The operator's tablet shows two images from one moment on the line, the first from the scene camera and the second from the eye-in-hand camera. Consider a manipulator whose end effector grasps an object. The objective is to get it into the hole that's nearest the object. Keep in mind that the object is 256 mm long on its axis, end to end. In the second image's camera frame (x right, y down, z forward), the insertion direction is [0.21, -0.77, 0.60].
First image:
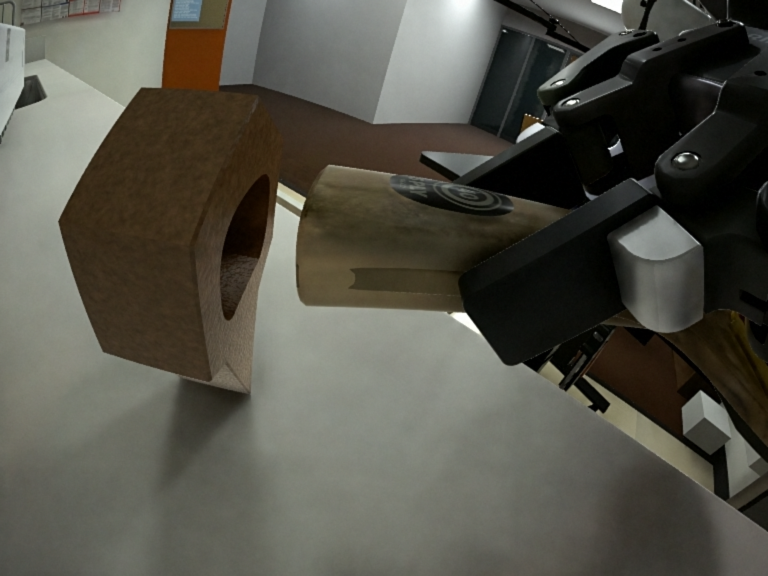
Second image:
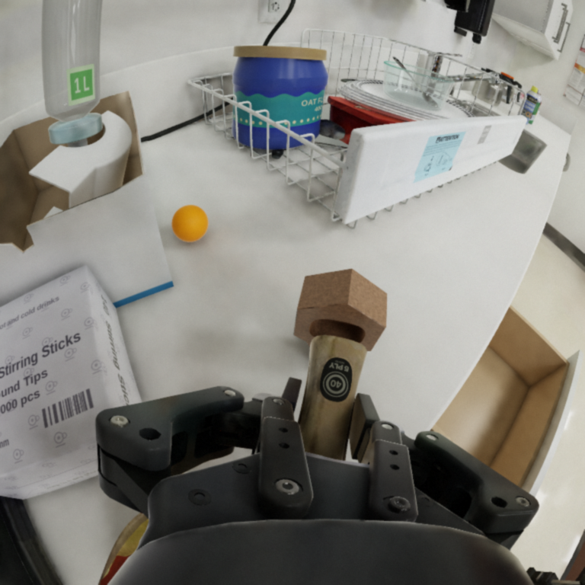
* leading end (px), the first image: (311, 227)
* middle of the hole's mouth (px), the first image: (248, 240)
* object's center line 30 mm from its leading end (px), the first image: (448, 245)
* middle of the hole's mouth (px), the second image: (337, 332)
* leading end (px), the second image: (338, 347)
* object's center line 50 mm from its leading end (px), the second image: (322, 424)
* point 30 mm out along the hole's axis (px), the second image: (330, 375)
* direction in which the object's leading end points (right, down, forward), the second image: [0.25, -0.67, 0.69]
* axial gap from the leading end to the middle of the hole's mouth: 13.5 mm
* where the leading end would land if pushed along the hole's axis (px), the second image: (341, 328)
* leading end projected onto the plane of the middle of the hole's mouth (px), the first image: (251, 216)

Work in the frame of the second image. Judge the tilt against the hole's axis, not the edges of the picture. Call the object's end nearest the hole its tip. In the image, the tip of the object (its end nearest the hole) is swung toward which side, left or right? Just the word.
right

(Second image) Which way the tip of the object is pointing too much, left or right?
It points too much to the right.

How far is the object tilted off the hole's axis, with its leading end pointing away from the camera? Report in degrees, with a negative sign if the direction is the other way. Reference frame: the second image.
8

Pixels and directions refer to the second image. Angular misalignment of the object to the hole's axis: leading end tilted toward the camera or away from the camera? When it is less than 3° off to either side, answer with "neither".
away

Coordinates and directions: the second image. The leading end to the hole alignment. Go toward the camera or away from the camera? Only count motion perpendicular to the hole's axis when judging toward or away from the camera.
away

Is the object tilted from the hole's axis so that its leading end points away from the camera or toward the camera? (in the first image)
away

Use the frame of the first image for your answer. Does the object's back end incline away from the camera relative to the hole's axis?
no
